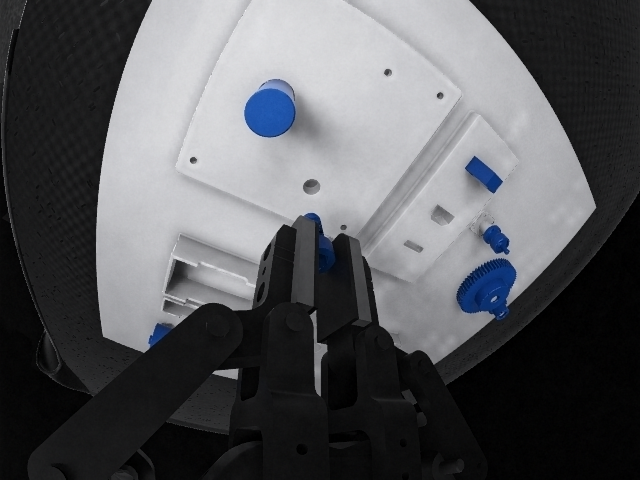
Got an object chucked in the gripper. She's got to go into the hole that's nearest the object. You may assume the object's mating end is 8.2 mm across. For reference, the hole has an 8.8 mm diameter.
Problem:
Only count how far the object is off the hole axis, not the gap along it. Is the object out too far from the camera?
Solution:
Yes
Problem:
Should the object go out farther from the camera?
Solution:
No
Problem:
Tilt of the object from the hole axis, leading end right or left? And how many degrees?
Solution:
Unclear from this view: somewhere between 31 deg left and 3 deg right. I'd look again from closer, or from another side.
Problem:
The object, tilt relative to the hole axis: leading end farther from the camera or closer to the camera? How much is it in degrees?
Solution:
Hard to tell from this view: probably between 10 deg closer and 24 deg farther. A closer look or another angle would help.
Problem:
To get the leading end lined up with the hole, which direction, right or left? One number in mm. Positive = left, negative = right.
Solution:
-3
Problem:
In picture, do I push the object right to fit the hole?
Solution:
Yes
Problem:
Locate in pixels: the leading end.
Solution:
(311, 220)
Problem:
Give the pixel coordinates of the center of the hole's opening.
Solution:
(311, 187)
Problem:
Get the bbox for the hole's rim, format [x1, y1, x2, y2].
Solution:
[303, 179, 320, 194]
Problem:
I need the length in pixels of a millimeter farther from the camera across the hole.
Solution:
1.7
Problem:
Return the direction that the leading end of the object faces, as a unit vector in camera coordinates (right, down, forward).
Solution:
[-0.12, -0.59, 0.80]
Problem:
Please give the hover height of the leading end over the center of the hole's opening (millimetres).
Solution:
26
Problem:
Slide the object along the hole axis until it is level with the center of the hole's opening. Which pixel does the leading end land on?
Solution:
(307, 193)
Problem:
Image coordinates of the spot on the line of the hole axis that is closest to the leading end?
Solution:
(316, 212)
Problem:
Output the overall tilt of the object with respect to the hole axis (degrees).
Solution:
1
